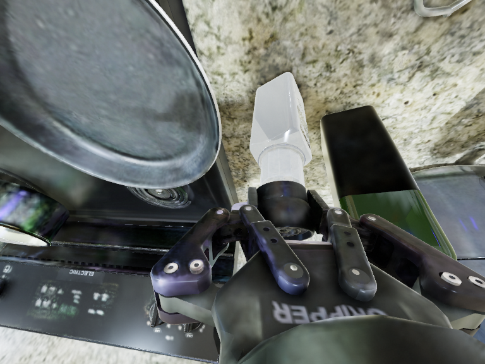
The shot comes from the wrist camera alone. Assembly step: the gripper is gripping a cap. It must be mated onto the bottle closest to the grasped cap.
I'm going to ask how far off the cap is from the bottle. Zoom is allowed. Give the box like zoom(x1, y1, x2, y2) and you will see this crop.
zoom(230, 150, 340, 260)
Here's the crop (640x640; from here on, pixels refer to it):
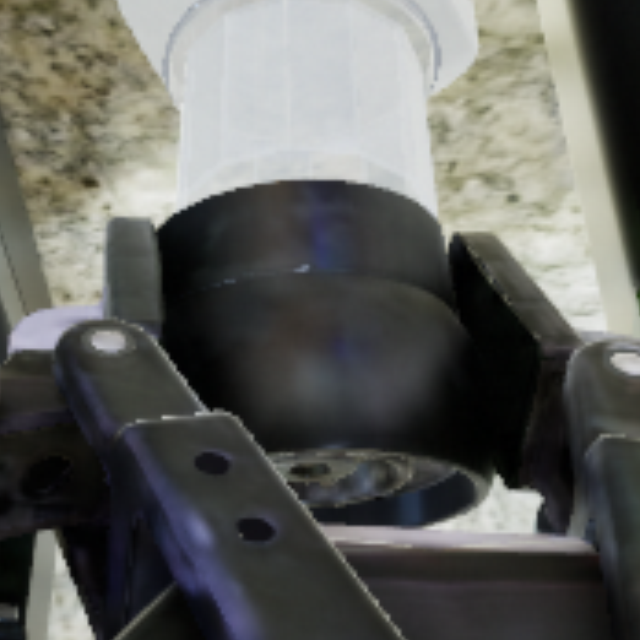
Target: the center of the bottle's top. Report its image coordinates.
[301, 224]
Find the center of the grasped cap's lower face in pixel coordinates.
[290, 255]
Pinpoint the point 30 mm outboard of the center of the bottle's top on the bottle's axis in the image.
[305, 395]
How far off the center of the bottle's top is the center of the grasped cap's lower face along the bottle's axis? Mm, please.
4.8 mm
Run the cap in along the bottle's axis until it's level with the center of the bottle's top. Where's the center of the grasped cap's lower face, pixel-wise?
[289, 231]
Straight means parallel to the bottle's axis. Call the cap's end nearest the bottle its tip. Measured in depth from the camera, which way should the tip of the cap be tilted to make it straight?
Away from the camera
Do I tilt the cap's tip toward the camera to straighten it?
No.
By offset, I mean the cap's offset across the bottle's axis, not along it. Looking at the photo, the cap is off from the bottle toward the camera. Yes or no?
No
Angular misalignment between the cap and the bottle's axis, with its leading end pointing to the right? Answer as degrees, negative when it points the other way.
-4
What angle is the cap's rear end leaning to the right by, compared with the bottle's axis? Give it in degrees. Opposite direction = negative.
4
